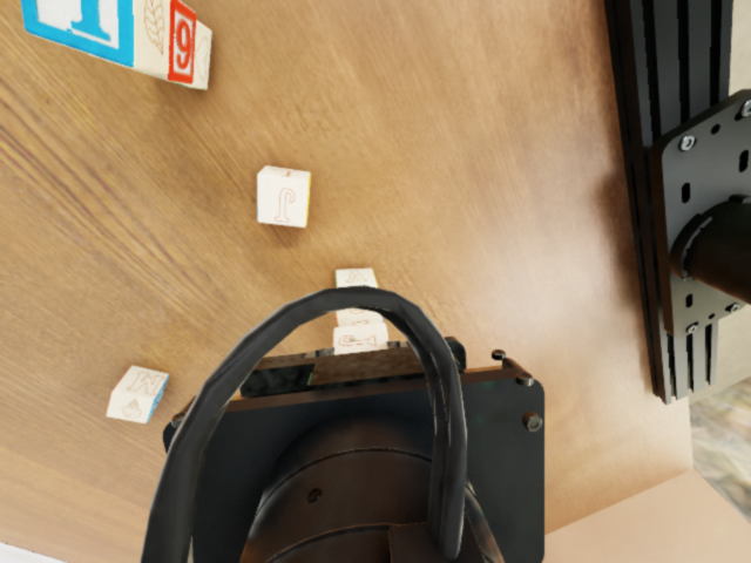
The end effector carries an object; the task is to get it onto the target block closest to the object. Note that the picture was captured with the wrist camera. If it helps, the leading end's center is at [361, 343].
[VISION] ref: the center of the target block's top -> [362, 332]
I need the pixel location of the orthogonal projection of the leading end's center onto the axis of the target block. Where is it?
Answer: [365, 351]
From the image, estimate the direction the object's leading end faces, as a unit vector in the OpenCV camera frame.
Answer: [-0.08, -0.49, 0.87]
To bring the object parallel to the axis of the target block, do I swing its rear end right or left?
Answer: Right
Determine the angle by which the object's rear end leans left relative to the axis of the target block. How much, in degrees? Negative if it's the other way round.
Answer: +4
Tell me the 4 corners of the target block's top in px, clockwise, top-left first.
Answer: [335, 318], [382, 309], [386, 345], [343, 353]
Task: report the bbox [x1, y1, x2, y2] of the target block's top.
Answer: [335, 309, 386, 353]
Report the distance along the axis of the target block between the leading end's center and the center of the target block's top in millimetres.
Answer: 19.0 mm
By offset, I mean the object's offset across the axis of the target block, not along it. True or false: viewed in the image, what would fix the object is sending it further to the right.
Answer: True
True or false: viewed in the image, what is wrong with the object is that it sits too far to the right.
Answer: False
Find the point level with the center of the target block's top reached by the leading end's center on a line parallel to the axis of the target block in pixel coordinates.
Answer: [358, 325]
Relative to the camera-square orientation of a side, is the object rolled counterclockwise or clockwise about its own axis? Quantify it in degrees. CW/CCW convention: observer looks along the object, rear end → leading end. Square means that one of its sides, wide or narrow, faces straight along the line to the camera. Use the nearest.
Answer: 2° counterclockwise
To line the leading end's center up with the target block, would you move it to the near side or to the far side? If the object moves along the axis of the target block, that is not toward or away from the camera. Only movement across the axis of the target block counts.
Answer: Far side
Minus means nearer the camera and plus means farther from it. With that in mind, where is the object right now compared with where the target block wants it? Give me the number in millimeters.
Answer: -6.5 mm
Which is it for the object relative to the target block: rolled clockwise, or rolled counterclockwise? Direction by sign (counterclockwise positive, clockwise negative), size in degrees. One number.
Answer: -3
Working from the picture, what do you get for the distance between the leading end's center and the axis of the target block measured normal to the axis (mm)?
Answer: 6.7
